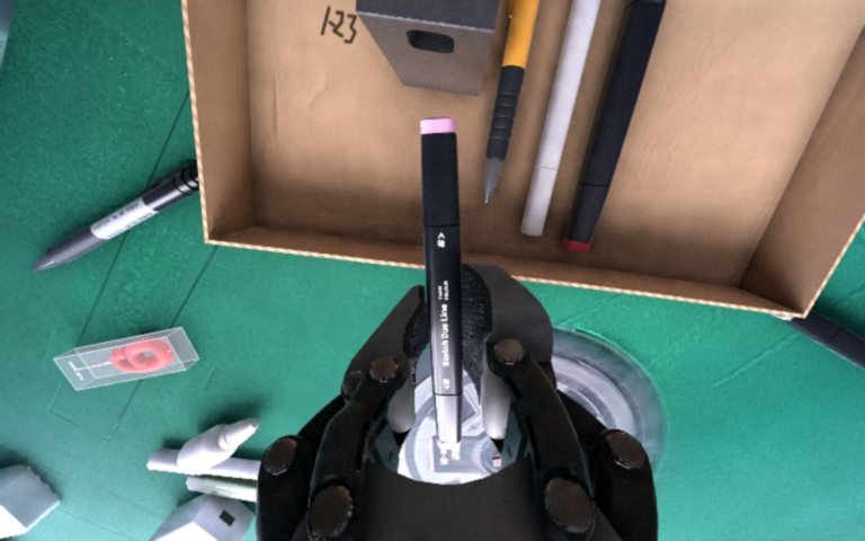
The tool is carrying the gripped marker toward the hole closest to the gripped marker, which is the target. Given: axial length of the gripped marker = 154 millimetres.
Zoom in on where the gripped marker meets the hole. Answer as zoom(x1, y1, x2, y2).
zoom(300, 0, 620, 320)
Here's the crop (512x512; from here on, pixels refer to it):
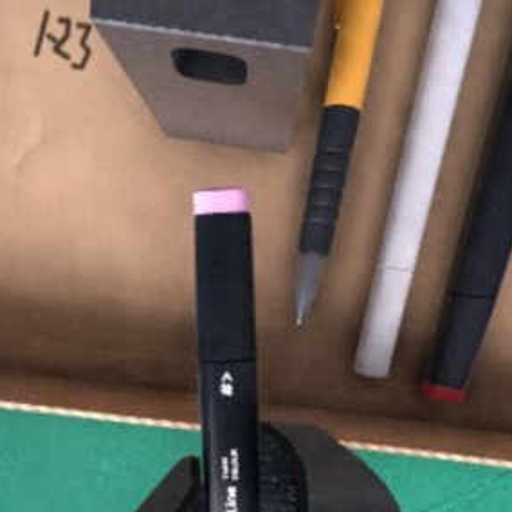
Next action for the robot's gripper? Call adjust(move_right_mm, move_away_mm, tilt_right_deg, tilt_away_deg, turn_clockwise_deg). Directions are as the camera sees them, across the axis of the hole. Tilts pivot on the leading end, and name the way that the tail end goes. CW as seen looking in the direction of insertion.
adjust(-6.0, 0.2, -11, -1, 0)
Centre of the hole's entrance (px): (210, 67)
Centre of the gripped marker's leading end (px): (222, 190)
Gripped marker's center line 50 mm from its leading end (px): (229, 405)
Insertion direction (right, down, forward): [0.15, -0.93, -0.32]
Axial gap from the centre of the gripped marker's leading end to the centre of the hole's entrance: 22.2 mm
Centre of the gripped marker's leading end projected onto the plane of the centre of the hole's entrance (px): (238, 72)
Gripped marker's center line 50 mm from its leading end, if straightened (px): (192, 404)
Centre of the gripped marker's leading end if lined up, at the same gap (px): (195, 185)
